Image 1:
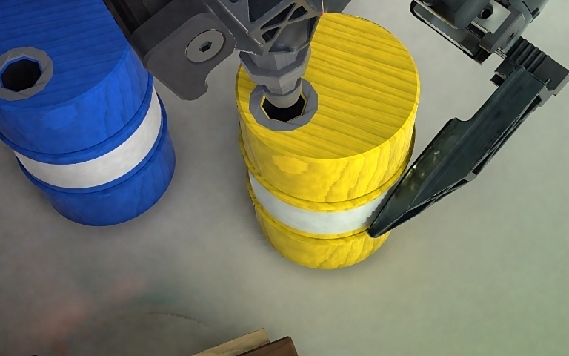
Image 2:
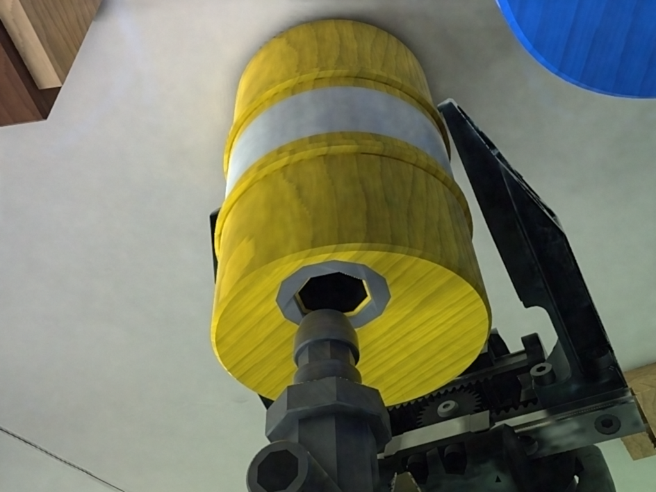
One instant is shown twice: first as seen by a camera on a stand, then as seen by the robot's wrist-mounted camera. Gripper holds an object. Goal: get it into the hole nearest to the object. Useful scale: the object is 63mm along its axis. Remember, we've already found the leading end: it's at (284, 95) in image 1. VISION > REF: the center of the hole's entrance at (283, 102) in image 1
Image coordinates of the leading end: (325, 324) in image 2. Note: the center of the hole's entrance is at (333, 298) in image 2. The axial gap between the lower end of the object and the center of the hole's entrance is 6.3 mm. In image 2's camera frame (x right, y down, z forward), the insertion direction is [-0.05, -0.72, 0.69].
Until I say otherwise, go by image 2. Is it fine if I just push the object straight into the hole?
No. Tilt the object's rear end 4° away from the viewer, pivoting on its leading end. Shift the object 2 mm to the right. Then push it straight in.
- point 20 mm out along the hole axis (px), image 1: (280, 63)
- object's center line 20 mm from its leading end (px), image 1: (276, 57)
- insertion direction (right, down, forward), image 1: [0.05, 0.49, 0.87]
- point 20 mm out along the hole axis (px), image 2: (339, 388)
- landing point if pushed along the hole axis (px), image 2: (324, 299)
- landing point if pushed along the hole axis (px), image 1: (284, 106)
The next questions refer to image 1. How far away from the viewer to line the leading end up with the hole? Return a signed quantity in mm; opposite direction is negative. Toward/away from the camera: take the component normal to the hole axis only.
+2
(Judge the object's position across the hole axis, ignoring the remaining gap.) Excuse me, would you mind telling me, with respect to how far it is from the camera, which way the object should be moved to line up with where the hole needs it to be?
Farther from the camera
